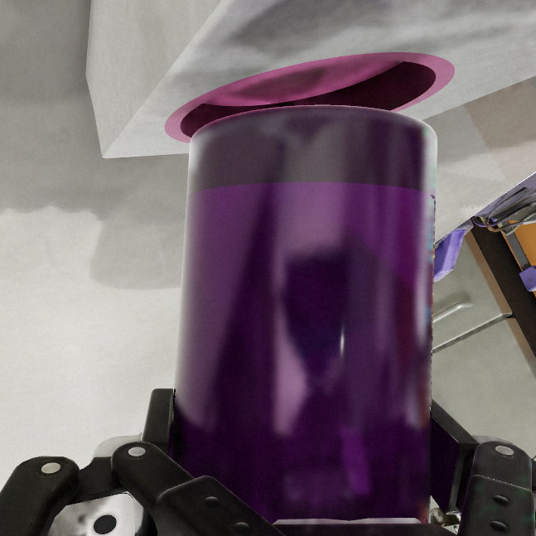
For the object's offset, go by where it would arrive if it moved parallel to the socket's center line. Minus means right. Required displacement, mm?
1 mm
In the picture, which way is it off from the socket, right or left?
right
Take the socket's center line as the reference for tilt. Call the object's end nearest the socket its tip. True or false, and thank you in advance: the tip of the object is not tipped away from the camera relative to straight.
False
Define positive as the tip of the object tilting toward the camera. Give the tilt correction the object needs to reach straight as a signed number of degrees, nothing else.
4
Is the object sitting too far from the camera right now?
No
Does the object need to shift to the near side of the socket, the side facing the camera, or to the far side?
far
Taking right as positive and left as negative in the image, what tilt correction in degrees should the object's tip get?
-9°
